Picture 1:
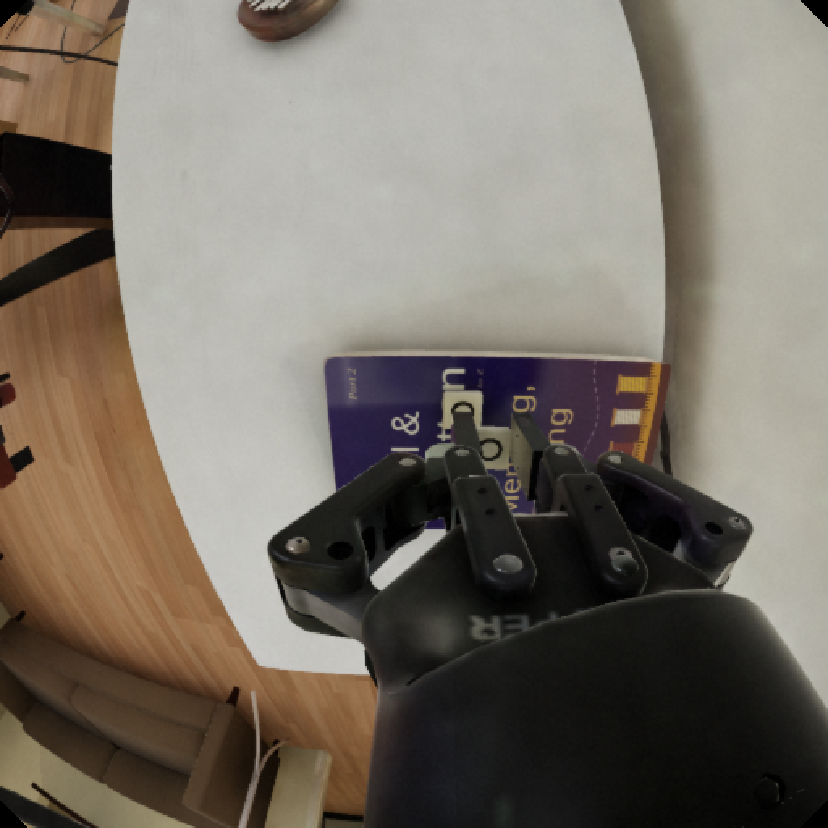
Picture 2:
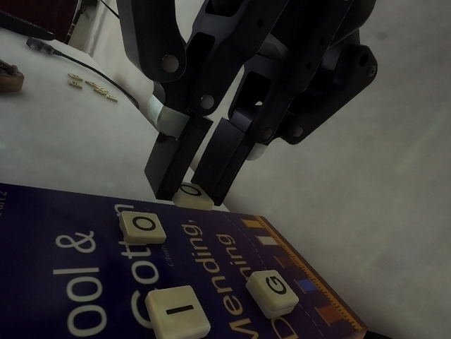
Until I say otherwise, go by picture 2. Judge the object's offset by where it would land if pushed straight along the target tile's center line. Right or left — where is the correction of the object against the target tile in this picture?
Left

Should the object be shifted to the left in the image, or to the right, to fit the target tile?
It should be shifted to the left.

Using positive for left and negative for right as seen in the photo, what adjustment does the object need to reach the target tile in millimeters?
+12.9 mm

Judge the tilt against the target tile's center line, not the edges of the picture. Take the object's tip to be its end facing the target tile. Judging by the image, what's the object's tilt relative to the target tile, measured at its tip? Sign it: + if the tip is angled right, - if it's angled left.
3°

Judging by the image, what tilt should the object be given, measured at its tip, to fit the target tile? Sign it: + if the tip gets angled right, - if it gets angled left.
-3°

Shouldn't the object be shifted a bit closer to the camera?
No

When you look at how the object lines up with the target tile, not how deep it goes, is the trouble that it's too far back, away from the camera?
No

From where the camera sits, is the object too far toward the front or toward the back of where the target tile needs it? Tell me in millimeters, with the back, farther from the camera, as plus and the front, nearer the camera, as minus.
-1.9 mm

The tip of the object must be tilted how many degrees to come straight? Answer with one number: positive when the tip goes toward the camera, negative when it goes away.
-4°
